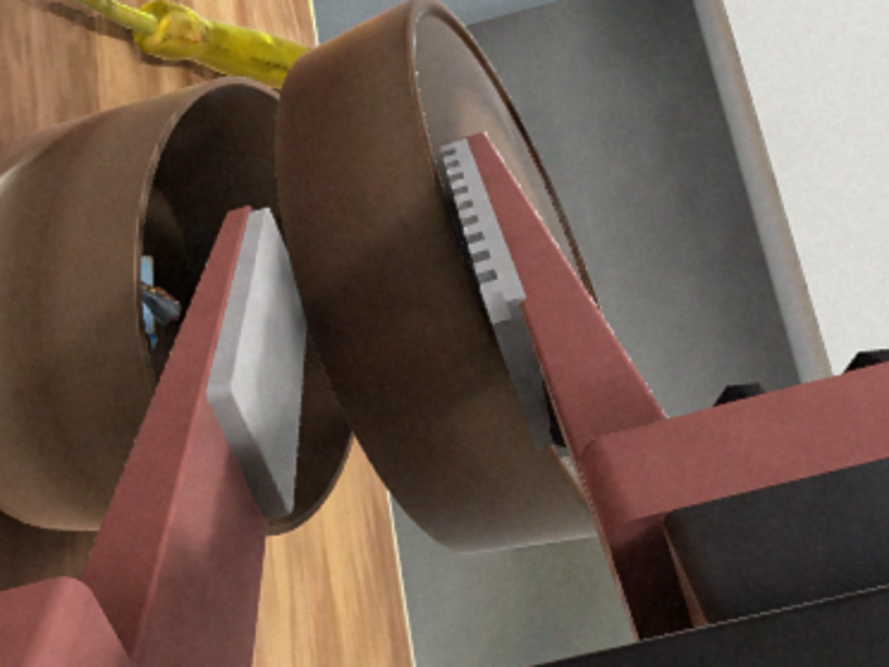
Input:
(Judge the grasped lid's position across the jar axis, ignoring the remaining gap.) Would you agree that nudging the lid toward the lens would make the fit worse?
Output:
Yes

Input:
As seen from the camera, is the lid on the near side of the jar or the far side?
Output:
near

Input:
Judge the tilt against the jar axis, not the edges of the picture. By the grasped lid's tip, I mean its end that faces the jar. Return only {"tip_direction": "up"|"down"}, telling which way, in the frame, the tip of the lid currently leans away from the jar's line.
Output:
{"tip_direction": "down"}

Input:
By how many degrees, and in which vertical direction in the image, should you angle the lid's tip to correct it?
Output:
10° up

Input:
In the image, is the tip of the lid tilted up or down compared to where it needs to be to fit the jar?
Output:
down

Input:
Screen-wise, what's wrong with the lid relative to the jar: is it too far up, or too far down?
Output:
It's too far down on the screen.

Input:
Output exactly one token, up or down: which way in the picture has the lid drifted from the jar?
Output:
down

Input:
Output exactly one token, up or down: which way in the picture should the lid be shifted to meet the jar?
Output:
up
